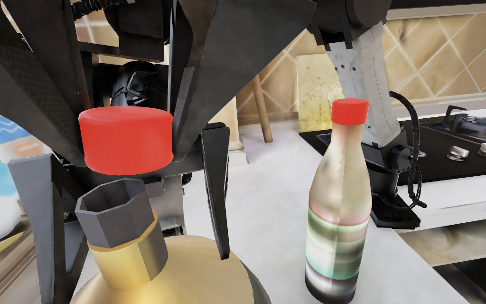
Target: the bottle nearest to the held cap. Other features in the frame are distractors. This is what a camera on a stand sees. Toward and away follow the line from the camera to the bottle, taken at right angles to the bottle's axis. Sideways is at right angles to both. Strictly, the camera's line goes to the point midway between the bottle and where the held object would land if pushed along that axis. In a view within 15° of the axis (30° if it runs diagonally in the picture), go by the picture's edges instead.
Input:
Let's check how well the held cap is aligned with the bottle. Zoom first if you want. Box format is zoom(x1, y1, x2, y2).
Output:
zoom(50, 80, 260, 290)
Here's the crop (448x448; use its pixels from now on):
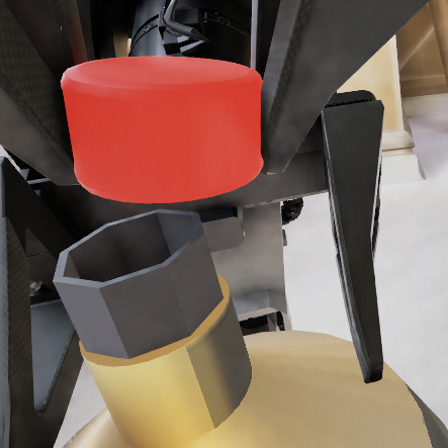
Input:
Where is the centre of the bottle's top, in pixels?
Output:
(133, 243)
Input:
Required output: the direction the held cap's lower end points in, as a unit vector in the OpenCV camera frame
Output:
[-0.09, 0.94, 0.32]
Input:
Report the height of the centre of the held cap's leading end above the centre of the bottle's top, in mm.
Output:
11.8 mm
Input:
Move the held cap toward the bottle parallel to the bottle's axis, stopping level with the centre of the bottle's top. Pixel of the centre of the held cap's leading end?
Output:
(193, 223)
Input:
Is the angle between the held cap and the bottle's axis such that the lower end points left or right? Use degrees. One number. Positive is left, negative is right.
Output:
+10
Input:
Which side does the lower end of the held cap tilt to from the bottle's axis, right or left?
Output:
left
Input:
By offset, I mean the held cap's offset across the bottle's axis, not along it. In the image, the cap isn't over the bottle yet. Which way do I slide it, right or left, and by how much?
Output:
Left, 10.9 mm
